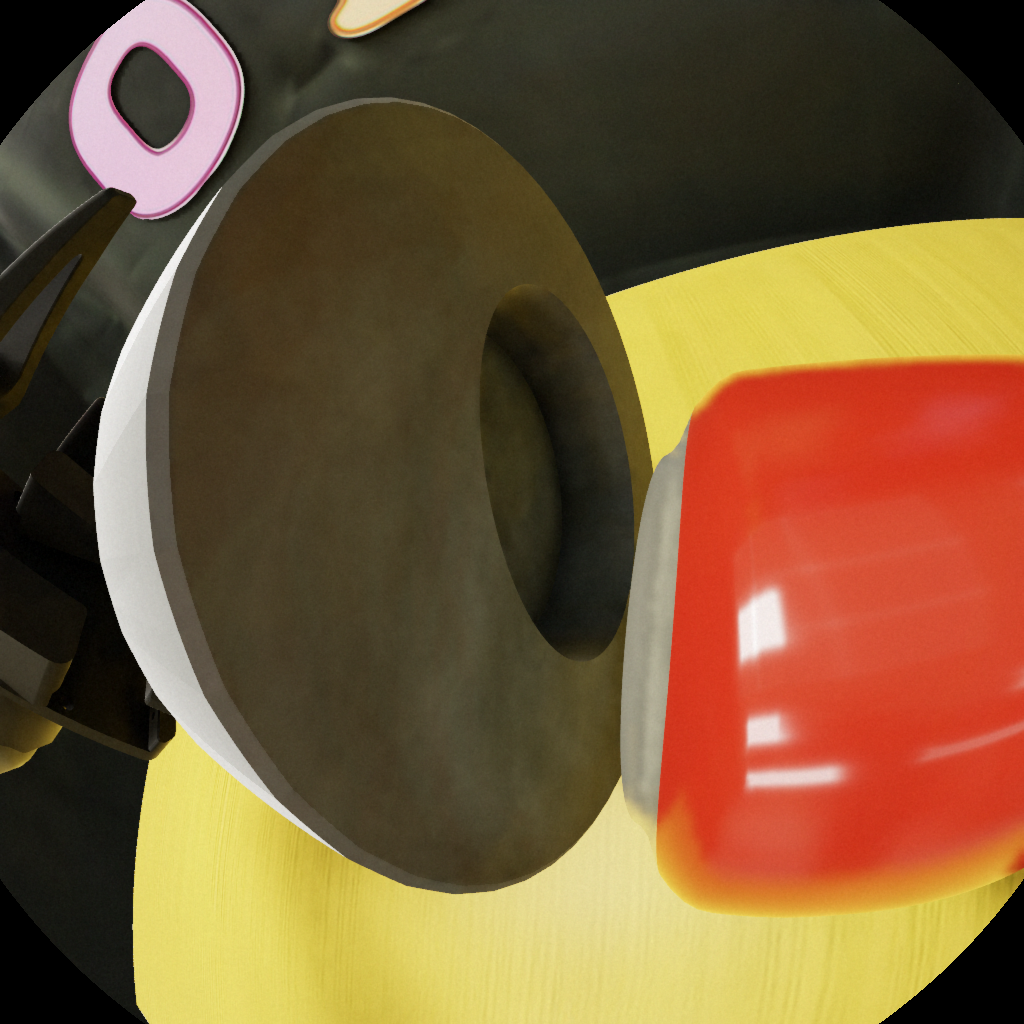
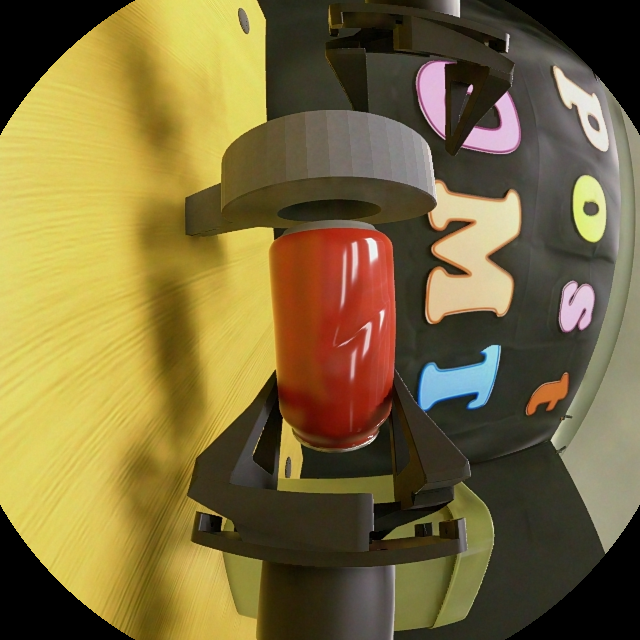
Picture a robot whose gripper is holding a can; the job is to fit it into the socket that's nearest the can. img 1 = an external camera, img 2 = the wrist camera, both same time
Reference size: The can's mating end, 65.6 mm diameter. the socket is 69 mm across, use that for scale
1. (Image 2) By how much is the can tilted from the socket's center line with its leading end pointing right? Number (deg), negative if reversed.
0
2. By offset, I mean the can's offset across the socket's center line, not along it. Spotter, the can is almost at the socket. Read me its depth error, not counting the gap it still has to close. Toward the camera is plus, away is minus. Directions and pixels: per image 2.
+32.8 mm
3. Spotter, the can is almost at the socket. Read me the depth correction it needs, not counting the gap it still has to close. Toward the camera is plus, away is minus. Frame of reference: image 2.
-32.8 mm
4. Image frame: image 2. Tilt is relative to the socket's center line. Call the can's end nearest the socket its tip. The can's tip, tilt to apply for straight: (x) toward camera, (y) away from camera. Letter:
x
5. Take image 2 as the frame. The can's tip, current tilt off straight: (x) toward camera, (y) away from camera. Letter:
y
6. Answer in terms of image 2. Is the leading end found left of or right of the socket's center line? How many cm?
0.05 cm left
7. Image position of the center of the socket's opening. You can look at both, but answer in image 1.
(585, 467)
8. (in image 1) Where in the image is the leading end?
(673, 640)
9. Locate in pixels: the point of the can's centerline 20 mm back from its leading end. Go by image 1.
(822, 641)
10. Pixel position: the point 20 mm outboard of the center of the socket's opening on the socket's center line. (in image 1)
(693, 451)
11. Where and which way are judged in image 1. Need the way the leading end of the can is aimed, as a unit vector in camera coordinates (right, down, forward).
[-0.85, 0.05, 0.53]
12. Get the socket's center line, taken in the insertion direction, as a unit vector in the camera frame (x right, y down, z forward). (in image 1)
[-0.86, 0.11, 0.49]
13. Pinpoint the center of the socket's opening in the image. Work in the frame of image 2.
(329, 212)
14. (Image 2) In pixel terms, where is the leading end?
(329, 229)
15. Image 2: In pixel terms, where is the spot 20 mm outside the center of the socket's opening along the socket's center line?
(330, 241)
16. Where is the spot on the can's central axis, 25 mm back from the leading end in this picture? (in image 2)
(331, 276)
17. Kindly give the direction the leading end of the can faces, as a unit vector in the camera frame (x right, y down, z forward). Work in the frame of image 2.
[-0.04, -0.99, -0.14]
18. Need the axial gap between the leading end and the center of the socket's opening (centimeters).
1.67
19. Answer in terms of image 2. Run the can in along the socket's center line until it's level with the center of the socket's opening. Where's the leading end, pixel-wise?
(327, 200)
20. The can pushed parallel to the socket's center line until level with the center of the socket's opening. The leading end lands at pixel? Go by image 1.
(559, 640)
